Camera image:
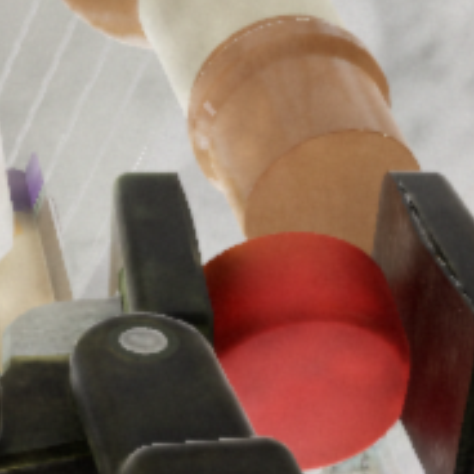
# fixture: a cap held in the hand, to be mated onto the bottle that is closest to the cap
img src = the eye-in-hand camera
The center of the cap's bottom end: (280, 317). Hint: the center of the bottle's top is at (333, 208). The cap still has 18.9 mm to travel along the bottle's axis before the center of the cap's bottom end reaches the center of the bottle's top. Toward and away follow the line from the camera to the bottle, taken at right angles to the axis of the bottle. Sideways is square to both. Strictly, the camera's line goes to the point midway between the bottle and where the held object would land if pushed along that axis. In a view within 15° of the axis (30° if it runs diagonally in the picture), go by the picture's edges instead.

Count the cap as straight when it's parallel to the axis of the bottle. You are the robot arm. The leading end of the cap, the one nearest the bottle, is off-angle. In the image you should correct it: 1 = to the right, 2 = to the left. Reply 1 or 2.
2

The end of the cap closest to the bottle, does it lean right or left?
It leans right.
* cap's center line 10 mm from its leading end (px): (292, 383)
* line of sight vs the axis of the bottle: 40°

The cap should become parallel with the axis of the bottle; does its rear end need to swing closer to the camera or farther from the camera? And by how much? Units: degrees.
0°
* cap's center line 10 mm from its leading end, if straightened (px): (304, 378)
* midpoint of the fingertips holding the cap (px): (267, 251)
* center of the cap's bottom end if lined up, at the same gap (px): (380, 307)
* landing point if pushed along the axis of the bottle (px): (240, 217)
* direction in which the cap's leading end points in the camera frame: [-0.03, -0.69, 0.72]

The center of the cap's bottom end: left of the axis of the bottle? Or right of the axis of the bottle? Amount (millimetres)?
11 mm left

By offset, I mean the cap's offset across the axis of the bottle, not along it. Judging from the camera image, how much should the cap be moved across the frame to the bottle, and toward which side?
11 mm toward the right
